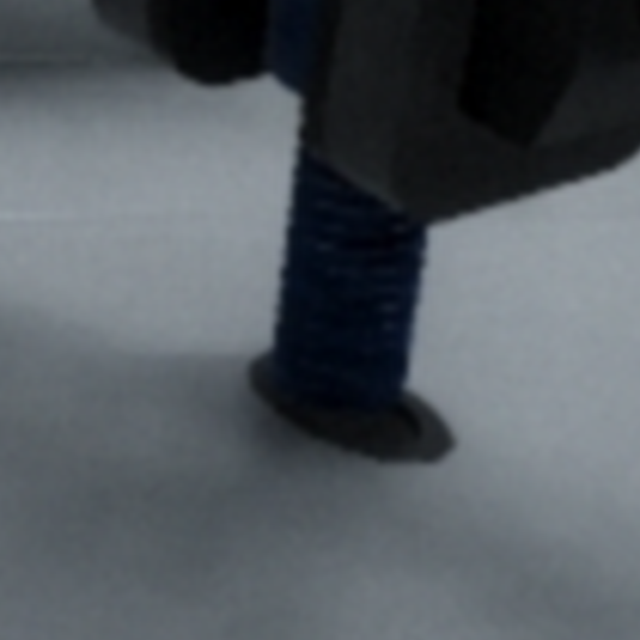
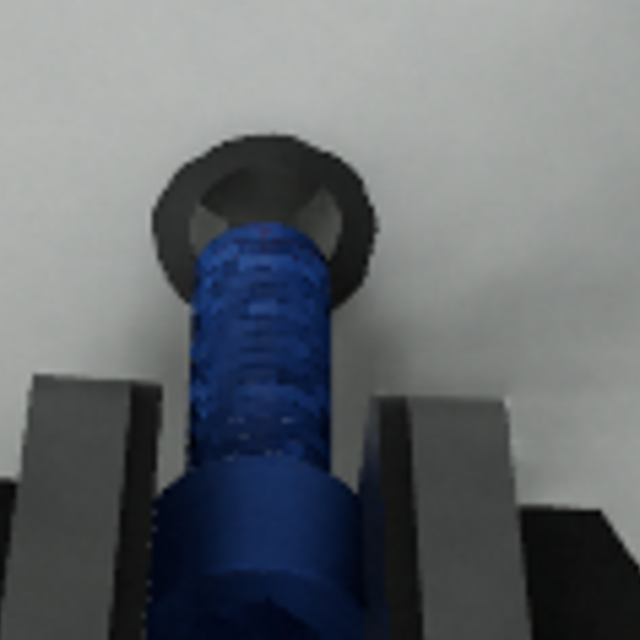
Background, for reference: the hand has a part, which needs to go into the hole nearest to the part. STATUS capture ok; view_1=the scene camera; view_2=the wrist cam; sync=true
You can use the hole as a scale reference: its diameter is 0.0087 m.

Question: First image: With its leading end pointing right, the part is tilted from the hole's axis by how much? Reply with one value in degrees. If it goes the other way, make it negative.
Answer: +12

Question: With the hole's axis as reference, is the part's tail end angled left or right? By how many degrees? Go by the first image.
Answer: Left, 12°

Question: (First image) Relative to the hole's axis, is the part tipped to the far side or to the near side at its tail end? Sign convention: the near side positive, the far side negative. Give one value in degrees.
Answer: +11

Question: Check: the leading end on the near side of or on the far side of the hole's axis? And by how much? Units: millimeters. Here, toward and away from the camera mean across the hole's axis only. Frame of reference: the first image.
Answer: Near side, 1 mm

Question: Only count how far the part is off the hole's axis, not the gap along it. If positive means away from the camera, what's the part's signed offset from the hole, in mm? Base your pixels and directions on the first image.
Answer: -1 mm

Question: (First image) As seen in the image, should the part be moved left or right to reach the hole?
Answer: Right

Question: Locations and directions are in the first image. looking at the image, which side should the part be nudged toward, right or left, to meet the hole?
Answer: right
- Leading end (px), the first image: [337, 382]
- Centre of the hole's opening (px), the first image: [351, 404]
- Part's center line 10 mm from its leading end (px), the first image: [357, 230]
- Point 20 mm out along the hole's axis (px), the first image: [473, 94]
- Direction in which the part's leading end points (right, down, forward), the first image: [-0.12, 0.89, 0.43]
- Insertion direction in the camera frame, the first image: [-0.34, 0.90, 0.27]
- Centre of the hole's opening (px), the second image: [265, 233]
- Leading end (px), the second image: [262, 273]
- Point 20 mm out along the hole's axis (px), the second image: [287, 405]
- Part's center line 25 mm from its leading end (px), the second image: [257, 608]
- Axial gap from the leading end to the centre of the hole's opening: 1 mm
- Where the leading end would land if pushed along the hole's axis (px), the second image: [261, 262]
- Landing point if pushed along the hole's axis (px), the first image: [328, 405]
